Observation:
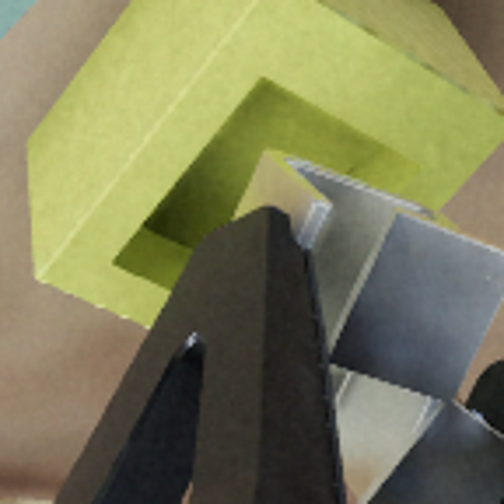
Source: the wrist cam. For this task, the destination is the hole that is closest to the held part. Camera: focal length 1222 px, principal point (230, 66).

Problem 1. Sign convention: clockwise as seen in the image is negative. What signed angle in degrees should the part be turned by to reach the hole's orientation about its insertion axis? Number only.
-8

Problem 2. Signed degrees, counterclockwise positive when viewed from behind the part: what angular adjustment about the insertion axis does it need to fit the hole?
-8

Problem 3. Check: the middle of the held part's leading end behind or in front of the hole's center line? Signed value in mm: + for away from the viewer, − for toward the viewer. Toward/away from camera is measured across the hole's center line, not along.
-0.6

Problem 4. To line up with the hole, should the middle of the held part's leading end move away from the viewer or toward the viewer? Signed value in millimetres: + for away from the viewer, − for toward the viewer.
0.6

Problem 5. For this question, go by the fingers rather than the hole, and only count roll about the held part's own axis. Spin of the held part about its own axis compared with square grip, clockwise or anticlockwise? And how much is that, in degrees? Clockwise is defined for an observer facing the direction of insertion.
7° anticlockwise

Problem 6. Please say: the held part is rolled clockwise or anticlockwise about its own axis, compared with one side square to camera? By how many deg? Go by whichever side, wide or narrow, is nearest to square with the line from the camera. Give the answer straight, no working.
28° anticlockwise

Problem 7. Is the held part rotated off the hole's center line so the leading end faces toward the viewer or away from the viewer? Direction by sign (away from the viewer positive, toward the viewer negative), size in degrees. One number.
11

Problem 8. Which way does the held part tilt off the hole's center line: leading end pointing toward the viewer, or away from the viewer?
Away

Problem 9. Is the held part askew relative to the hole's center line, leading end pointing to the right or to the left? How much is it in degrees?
12° left

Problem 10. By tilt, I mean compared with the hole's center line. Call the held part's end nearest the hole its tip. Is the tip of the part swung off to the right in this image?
No.

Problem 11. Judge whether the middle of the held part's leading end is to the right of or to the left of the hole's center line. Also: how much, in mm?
0.2 mm left

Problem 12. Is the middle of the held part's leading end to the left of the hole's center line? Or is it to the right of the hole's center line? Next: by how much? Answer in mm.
0.2 mm left

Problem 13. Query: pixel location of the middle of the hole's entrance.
(266, 215)

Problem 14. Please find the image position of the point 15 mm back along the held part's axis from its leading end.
(343, 357)

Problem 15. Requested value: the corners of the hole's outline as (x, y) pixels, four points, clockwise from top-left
(262, 75), (422, 166), (270, 336), (109, 263)

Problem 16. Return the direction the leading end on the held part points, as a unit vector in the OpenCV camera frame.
[-0.32, -0.26, 0.91]

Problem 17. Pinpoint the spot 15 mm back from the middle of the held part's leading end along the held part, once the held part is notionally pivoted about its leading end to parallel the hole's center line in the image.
(322, 387)

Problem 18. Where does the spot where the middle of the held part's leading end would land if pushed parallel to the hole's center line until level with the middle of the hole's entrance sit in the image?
(264, 212)
